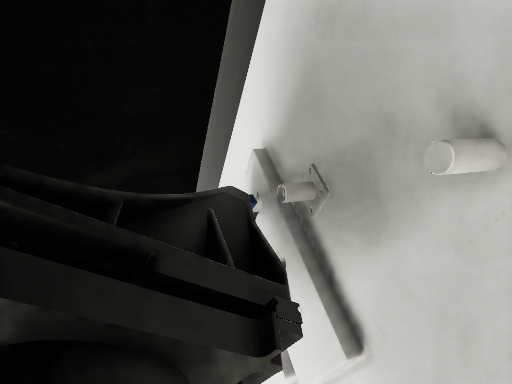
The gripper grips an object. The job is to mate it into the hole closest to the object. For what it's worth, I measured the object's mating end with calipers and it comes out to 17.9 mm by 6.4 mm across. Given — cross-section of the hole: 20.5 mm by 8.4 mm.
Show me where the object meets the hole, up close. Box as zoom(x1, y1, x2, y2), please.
zoom(190, 160, 290, 260)
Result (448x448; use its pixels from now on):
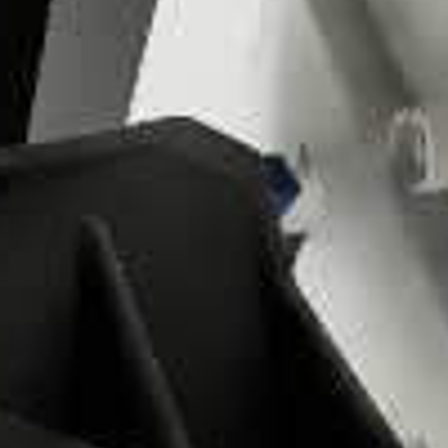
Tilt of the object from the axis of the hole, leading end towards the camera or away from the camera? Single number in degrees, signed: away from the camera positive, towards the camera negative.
23
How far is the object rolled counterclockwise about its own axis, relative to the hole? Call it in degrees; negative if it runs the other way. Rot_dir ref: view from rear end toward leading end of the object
2
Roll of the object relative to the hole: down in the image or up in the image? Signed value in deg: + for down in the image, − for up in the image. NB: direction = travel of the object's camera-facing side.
-2
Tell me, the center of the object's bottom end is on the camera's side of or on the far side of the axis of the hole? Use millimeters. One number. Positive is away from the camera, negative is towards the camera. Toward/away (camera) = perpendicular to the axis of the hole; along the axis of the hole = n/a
0.3
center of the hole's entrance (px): (293, 216)
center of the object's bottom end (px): (255, 217)
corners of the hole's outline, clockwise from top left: (302, 141), (323, 193), (284, 288), (265, 238)
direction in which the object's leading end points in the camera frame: [0.70, 0.02, 0.71]
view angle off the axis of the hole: 67°
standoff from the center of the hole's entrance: 5.0 mm
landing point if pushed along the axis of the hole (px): (291, 213)
